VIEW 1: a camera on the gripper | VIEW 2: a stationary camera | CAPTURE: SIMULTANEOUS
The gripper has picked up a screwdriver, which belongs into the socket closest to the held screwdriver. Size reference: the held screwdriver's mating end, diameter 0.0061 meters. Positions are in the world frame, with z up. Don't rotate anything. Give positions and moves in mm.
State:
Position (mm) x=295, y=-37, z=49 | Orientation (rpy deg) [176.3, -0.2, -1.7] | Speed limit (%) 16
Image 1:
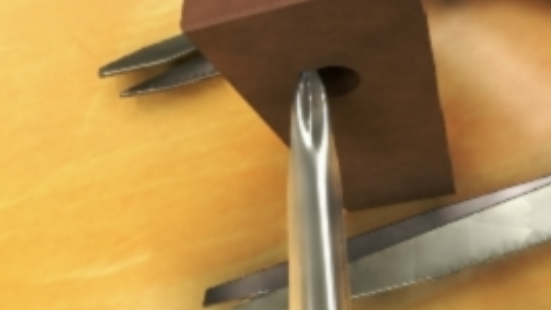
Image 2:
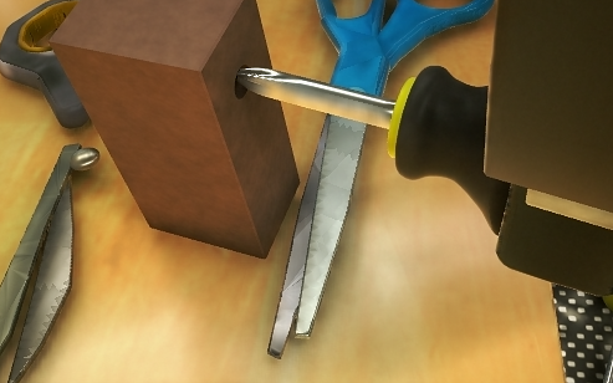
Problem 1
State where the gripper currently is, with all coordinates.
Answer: x=295, y=-37, z=49
